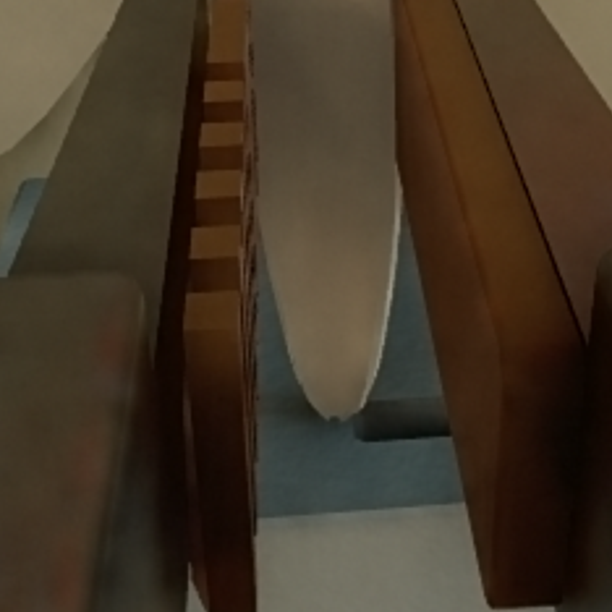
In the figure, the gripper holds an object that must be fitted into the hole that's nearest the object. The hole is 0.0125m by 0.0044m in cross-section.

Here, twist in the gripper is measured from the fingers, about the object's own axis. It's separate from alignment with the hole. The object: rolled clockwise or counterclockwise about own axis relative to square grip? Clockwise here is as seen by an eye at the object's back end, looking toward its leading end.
Clockwise

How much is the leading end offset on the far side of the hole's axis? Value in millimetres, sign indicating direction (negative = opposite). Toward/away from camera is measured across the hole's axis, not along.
0

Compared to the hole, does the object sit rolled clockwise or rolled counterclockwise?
Clockwise

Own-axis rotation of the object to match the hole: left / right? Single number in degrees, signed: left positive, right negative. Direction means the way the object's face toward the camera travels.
-19
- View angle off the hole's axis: 47°
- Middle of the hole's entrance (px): (431, 416)

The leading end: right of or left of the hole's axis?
Left

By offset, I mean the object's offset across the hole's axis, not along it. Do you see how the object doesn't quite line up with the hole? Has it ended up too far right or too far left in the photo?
It's ended up too far left.

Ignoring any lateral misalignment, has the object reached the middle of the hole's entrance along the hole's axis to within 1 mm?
Yes
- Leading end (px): (339, 409)

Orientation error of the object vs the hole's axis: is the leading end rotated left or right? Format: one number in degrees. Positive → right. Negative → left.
1
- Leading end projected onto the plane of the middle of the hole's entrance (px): (339, 414)
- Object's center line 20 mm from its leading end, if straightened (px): (329, 190)

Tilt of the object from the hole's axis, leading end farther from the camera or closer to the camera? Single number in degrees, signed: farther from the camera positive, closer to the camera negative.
0
